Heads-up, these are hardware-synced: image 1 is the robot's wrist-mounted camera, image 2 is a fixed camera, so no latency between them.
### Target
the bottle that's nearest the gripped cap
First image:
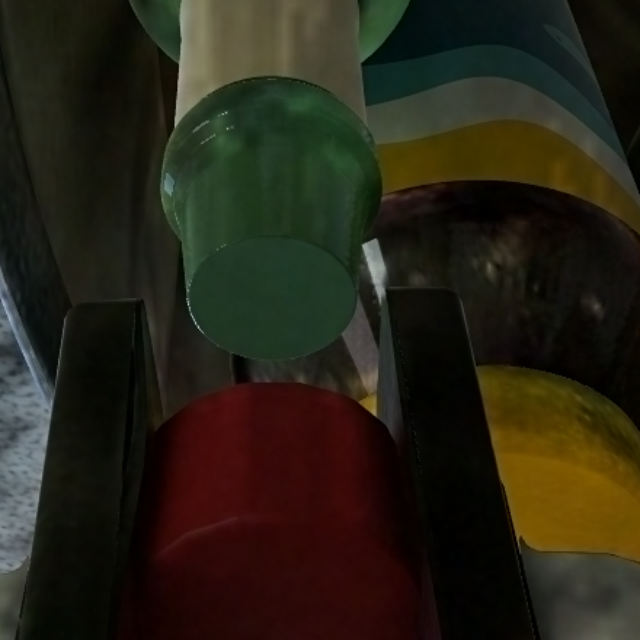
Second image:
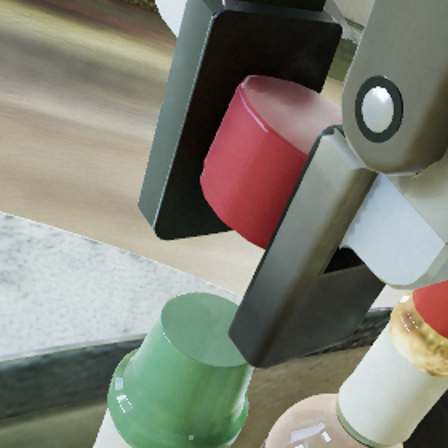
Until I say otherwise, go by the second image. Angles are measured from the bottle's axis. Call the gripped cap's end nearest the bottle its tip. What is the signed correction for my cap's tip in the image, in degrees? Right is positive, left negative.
4°
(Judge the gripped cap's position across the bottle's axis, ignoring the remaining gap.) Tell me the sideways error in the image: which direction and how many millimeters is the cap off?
Right, 1.3 mm
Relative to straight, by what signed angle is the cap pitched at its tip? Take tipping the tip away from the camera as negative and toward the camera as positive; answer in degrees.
+2°
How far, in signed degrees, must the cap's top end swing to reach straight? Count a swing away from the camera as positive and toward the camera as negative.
-2°
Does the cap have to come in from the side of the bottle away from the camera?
Yes
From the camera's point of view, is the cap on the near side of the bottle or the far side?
The far side.
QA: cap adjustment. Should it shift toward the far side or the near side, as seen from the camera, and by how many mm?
Near side, 1.4 mm
